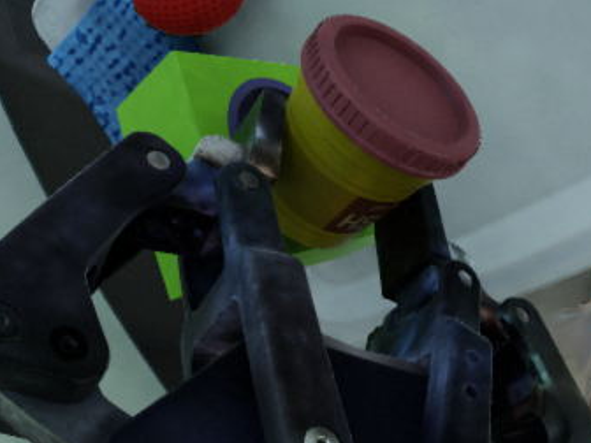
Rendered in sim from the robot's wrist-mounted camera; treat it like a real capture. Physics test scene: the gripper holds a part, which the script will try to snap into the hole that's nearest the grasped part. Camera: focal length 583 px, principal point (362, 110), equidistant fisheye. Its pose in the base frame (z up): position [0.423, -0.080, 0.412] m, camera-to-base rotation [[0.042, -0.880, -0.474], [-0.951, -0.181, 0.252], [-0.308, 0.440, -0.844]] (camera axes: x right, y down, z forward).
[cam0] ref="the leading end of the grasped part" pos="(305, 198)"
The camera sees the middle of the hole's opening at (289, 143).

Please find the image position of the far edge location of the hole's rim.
(321, 125)
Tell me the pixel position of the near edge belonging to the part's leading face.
(270, 223)
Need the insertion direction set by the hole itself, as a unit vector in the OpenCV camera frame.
[-0.72, 0.47, 0.51]
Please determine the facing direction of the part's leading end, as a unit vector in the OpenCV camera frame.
[-0.55, 0.67, 0.51]
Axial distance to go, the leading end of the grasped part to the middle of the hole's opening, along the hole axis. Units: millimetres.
6 mm
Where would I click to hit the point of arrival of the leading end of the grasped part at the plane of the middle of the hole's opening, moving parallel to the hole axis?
(292, 205)
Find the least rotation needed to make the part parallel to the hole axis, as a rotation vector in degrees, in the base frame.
[-2, -1, -15]
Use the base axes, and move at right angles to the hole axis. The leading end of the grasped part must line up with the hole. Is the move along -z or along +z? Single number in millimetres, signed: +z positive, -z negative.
-19
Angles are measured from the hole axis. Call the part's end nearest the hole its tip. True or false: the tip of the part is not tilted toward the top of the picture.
True
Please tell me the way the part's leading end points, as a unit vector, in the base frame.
[-0.85, 0.53, 0.04]
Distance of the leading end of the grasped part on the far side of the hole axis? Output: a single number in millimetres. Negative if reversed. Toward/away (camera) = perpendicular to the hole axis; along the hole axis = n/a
-15
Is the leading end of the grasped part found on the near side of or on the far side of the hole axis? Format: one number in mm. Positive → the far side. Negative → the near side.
-15
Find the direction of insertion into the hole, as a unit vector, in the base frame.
[-0.68, 0.73, 0.00]
